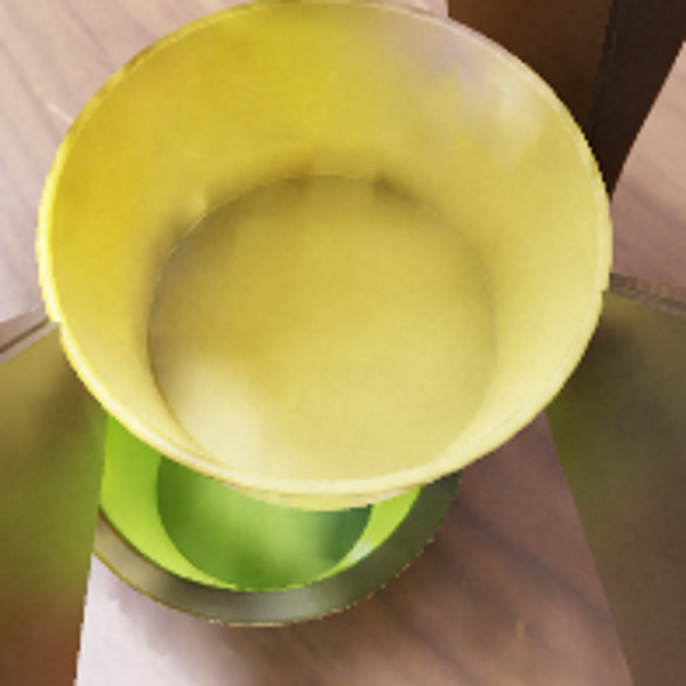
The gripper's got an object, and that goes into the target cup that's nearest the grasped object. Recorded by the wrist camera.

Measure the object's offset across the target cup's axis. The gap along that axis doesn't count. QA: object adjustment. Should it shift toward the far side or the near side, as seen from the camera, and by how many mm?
Near side, 2.4 mm

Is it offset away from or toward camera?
Away

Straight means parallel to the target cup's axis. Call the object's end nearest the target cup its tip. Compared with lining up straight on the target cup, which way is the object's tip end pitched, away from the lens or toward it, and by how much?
Away from the lens, 2.9°

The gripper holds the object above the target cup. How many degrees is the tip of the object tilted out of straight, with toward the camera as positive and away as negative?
-2.9°

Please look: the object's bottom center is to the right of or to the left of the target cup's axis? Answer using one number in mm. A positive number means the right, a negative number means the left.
8.6

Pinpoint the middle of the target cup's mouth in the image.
(255, 417)

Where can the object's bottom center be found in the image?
(322, 328)

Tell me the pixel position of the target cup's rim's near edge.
(259, 590)

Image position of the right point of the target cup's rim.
(434, 408)

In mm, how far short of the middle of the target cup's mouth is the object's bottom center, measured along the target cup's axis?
22.3 mm
